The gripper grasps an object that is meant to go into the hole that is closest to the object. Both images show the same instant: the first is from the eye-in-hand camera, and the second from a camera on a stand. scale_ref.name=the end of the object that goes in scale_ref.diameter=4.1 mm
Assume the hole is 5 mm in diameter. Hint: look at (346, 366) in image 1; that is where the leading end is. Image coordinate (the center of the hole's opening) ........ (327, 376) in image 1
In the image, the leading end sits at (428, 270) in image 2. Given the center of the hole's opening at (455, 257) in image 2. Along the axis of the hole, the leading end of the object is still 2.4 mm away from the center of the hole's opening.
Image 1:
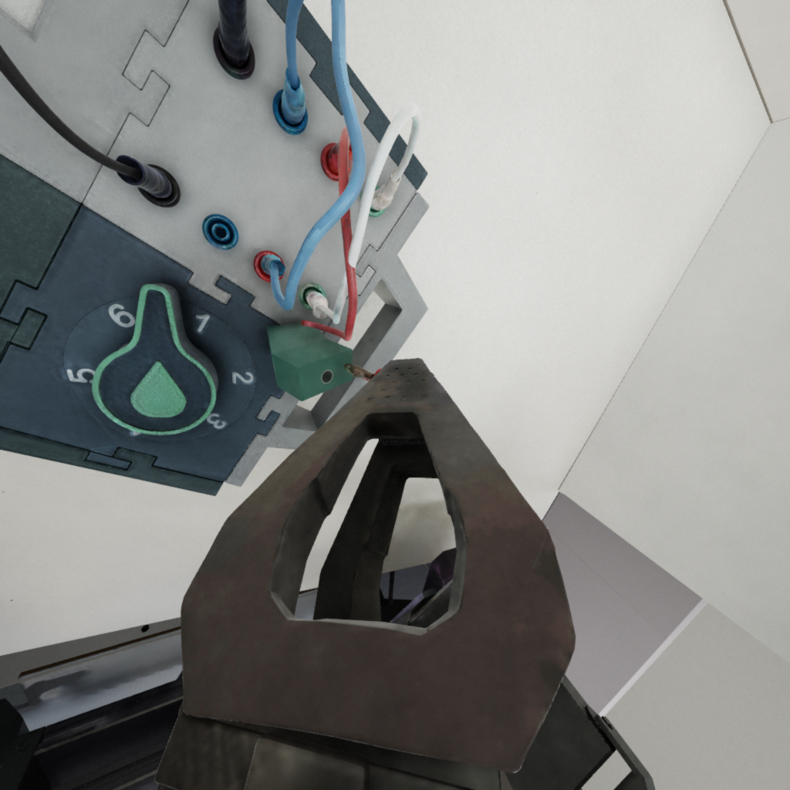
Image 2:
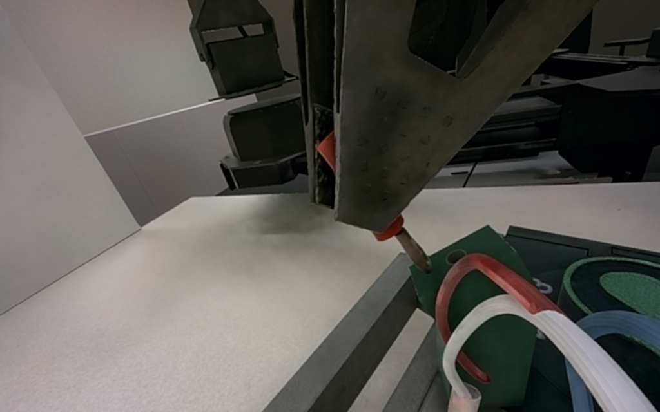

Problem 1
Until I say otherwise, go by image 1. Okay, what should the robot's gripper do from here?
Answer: Shift the object 7.0 mm toward the bottom of the picture and 4.4 mm toward the viewer. Then push it straight in.
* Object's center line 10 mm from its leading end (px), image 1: (363, 374)
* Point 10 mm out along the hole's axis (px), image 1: (344, 385)
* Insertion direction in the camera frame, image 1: [-0.76, -0.36, 0.53]
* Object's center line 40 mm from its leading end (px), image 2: (341, 148)
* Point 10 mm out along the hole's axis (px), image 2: (437, 230)
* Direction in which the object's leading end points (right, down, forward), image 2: [0.59, 0.76, 0.27]
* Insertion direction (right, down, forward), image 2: [0.60, 0.75, 0.27]
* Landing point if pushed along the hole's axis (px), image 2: (433, 276)
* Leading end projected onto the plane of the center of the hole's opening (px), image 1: (342, 364)
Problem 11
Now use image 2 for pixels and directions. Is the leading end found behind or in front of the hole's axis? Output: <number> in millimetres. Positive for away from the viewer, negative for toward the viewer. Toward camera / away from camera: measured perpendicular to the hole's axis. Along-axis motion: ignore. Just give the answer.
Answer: -2.2
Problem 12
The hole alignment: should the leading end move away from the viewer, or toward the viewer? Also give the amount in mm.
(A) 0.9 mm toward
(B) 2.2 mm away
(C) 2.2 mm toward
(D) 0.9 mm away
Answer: B
